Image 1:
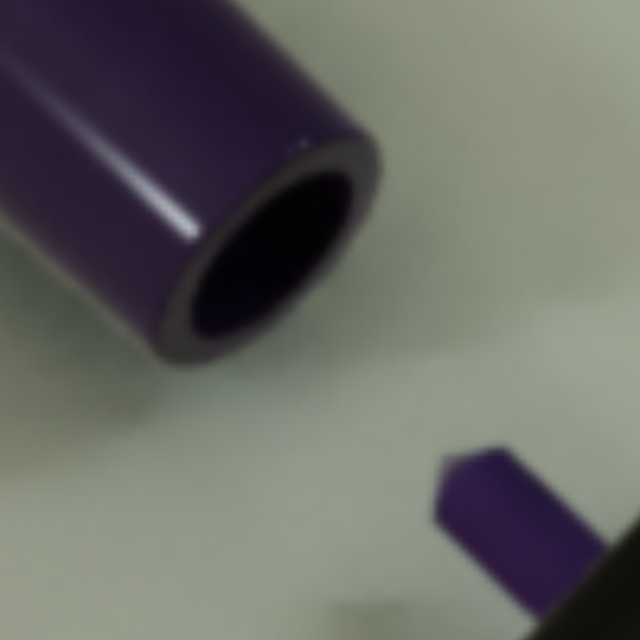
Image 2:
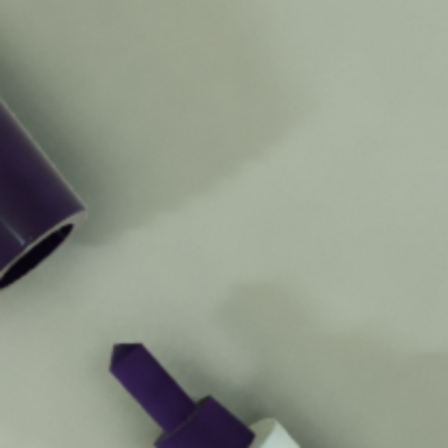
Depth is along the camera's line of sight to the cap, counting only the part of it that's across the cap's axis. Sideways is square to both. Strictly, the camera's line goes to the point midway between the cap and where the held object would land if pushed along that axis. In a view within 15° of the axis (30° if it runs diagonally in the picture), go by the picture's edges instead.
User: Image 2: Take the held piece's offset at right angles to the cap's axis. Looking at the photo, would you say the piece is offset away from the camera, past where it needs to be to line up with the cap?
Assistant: Yes
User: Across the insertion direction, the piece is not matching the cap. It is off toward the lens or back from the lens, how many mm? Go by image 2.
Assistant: Back from the lens, 1.7 mm.
